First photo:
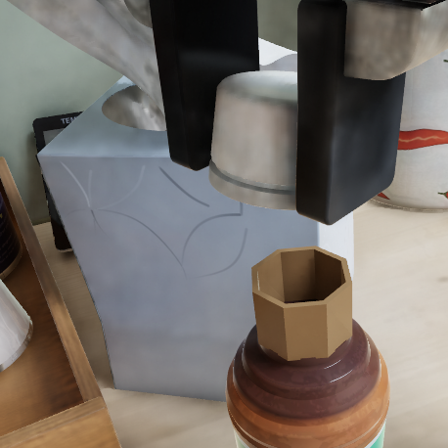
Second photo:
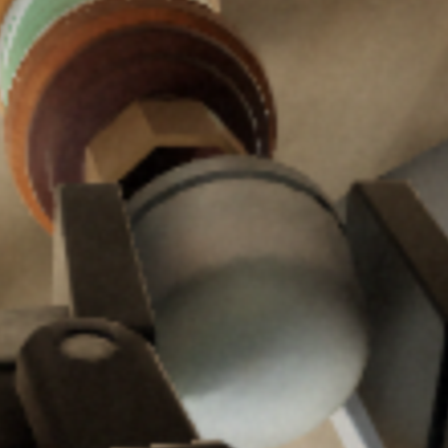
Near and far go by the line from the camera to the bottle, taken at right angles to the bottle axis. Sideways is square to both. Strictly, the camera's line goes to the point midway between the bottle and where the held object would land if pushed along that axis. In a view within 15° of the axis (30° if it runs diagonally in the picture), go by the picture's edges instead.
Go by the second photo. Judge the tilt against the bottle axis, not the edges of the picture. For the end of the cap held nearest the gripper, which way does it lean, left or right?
left
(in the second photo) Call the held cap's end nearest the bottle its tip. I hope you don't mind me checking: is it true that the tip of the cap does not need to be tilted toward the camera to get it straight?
Yes
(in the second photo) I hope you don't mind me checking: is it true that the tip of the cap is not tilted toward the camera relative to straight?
No
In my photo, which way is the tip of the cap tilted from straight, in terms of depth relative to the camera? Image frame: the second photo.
Toward the camera
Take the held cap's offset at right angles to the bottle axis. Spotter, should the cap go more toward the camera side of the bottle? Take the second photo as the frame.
No
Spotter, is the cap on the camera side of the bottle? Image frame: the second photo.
Yes
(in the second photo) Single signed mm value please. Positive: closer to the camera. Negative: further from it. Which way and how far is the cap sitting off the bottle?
3.8
